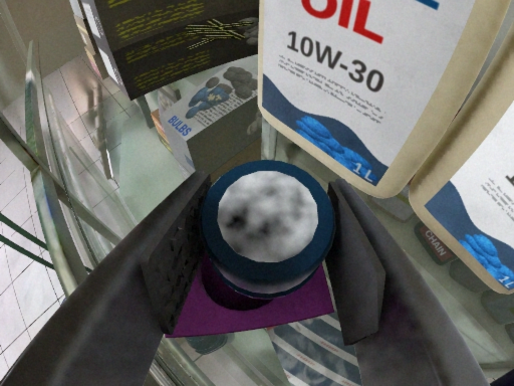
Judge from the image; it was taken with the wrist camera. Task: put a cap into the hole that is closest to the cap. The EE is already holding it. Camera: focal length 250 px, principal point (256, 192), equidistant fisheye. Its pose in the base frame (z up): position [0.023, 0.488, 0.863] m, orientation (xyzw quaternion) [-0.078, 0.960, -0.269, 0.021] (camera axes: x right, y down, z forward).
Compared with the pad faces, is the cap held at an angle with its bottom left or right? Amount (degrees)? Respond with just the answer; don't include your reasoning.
left, 1 degree
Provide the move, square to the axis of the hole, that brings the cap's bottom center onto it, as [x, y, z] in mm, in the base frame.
[9.7, 2.7, 0.0]
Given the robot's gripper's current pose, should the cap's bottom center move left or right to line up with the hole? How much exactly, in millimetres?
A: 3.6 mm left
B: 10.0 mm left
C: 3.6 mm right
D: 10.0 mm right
B
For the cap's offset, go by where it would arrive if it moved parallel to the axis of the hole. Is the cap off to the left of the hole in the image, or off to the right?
It's off to the right.
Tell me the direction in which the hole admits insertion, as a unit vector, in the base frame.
[0.00, 0.00, -1.00]
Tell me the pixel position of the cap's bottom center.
(265, 242)
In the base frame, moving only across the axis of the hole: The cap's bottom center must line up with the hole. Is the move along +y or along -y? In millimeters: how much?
+y, 2.7 mm
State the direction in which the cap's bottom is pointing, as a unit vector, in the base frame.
[-0.01, -0.03, -1.00]
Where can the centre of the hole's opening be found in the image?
(241, 262)
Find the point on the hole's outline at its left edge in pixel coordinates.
(194, 263)
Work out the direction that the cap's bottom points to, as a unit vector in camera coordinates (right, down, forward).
[0.01, 0.50, 0.87]
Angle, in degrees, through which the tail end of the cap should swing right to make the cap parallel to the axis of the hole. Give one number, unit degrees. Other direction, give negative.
1
